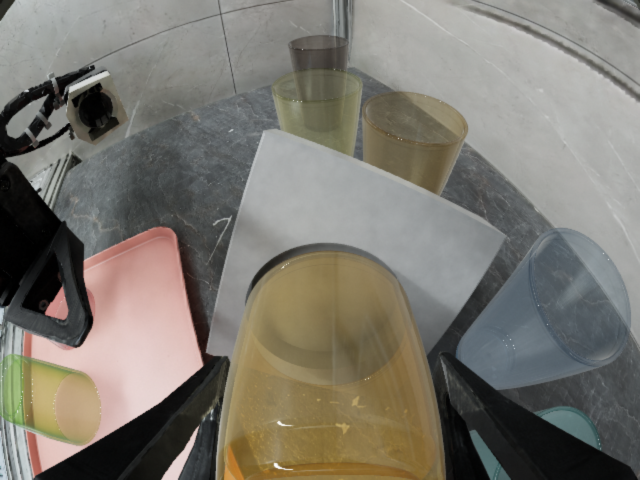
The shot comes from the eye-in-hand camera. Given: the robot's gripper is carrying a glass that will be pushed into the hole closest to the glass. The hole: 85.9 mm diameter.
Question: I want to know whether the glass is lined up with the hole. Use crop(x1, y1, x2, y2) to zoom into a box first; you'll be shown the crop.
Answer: crop(160, 100, 540, 480)
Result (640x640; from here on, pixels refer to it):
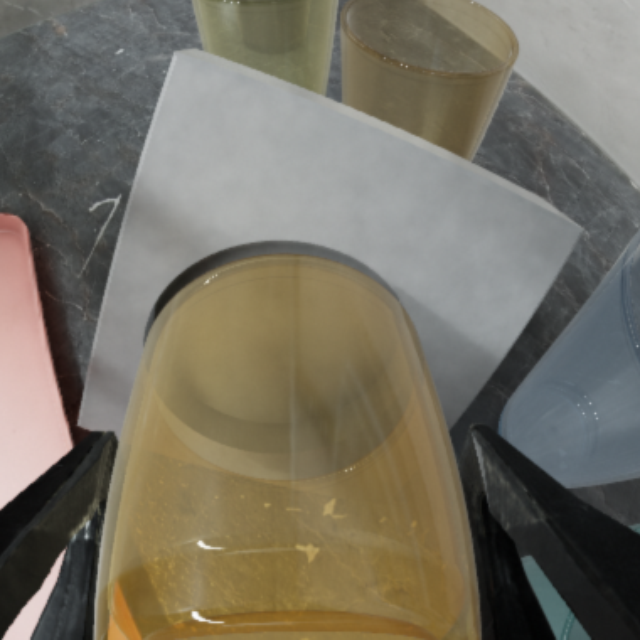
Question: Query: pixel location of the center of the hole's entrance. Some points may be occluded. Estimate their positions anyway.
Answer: [278, 365]
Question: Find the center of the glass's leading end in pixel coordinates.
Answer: [283, 386]
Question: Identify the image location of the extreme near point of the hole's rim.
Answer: [275, 240]
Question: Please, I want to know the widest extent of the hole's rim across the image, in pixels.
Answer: 270
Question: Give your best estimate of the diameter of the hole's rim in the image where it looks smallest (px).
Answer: 212
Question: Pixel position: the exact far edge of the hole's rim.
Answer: [279, 453]
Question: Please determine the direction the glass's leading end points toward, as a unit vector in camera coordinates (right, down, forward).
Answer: [0.01, -0.29, 0.96]
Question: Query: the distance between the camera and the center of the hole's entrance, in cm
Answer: 15.4 cm
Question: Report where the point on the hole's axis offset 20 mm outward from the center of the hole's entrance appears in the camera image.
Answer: [278, 408]
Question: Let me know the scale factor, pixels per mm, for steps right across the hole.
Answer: 3.2
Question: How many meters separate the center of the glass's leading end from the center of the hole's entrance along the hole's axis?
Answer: 0.0101 m
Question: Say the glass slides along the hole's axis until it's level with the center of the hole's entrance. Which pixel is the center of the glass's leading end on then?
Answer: [282, 365]
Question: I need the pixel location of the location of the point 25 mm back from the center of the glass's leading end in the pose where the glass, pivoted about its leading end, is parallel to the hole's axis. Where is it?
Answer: [284, 448]
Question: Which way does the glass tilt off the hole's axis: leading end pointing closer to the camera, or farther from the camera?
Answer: Farther
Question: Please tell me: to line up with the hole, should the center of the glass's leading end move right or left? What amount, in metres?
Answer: 0.0014 m left
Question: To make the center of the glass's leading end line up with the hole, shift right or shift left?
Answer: Left
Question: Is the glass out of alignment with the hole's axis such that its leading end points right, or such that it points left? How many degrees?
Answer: 0.2 degrees left
